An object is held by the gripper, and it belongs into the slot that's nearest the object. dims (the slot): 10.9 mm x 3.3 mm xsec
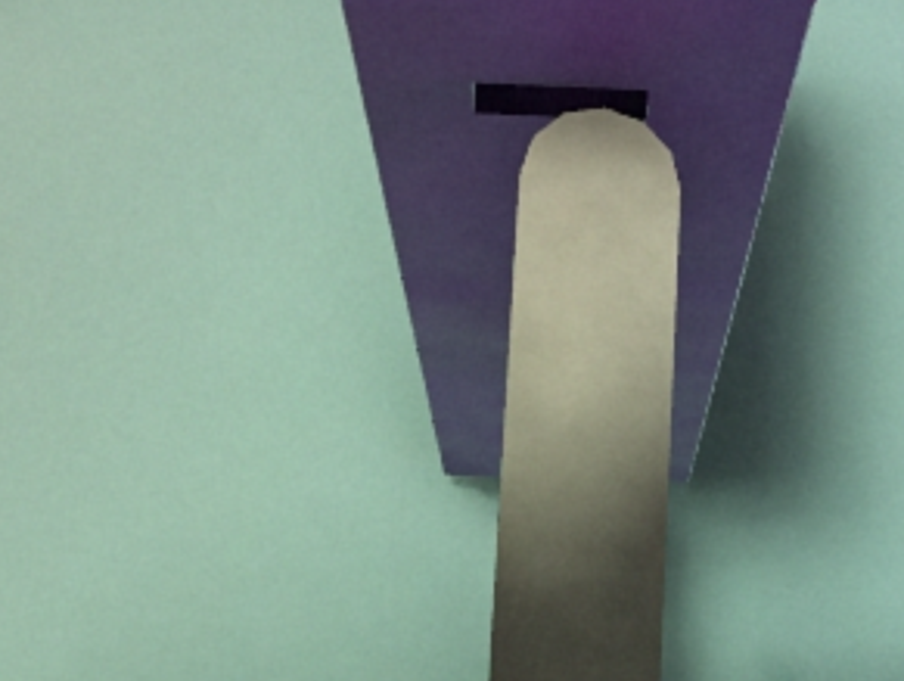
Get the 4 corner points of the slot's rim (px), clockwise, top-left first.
(471,82), (648,90), (645,120), (474,113)
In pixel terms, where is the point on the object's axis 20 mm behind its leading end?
(586,428)
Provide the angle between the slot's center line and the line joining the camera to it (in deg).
57
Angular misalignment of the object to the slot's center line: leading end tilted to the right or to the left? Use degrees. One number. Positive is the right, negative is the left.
1
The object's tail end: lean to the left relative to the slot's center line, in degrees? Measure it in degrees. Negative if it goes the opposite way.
1
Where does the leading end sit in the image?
(602,117)
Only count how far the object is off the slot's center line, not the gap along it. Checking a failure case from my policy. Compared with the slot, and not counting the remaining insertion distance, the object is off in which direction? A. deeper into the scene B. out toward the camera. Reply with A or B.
B
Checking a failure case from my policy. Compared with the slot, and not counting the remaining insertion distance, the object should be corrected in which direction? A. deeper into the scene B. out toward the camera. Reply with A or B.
A
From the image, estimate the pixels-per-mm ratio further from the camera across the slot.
9.4
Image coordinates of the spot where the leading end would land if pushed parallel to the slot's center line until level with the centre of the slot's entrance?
(603,84)
